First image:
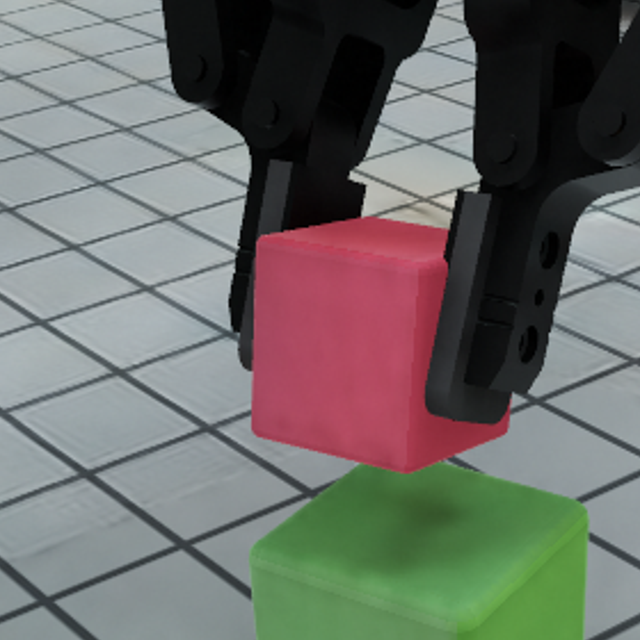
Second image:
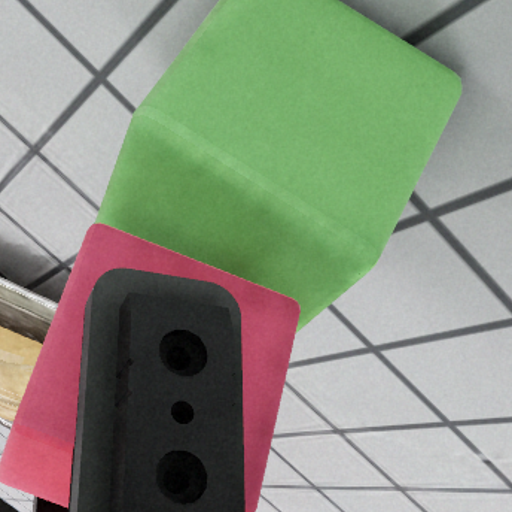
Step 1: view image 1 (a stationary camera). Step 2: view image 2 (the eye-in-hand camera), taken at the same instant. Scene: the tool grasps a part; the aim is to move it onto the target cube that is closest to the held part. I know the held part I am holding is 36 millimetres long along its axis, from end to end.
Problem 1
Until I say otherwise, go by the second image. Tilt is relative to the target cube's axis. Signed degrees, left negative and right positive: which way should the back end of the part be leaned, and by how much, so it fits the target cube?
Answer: -13°

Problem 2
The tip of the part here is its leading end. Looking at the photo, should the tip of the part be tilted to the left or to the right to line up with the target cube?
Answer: To the right.

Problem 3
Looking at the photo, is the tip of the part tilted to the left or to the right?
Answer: To the left.

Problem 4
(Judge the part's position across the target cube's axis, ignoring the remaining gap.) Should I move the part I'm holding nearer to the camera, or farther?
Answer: I should move it farther.

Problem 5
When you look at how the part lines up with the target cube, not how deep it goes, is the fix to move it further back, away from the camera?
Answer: Yes
